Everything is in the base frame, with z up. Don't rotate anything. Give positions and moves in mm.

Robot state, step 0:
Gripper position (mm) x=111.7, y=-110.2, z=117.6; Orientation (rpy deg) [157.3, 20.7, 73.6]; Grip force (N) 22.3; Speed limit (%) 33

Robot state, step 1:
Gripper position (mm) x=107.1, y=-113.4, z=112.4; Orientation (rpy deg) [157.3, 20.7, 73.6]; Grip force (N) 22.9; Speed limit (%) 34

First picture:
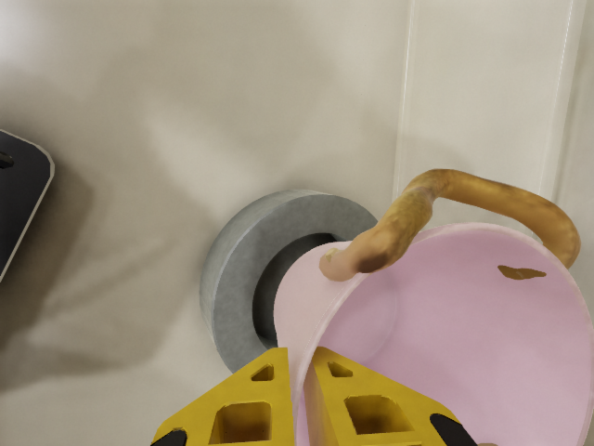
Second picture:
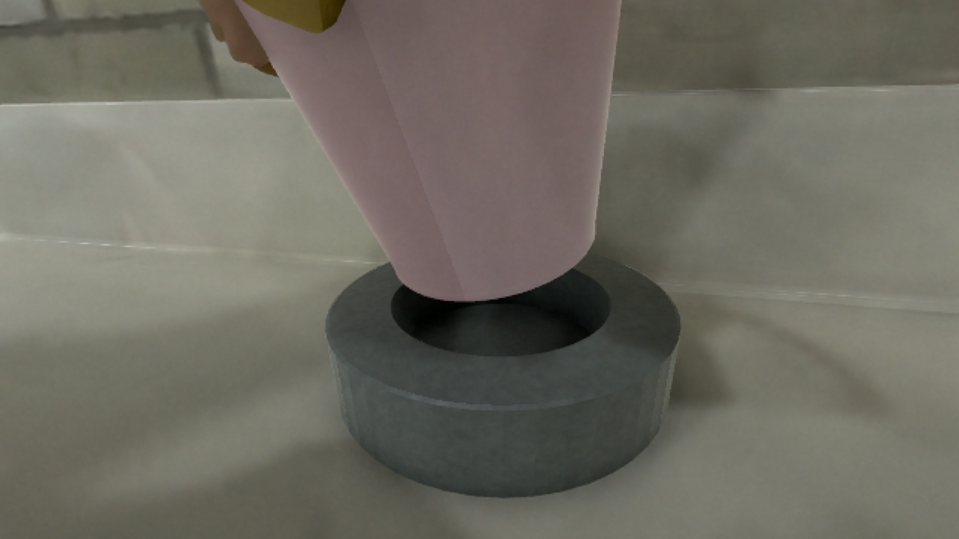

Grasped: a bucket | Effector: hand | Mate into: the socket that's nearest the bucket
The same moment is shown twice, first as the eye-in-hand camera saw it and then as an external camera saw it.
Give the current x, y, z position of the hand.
x=107.1, y=-113.4, z=112.4

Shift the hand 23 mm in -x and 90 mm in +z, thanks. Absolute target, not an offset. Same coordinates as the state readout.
x=84.1, y=-113.4, z=202.4

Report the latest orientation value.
[157.3, 20.7, 73.6]

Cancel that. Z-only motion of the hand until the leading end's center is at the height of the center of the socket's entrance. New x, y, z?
x=107.1, y=-113.4, z=92.4
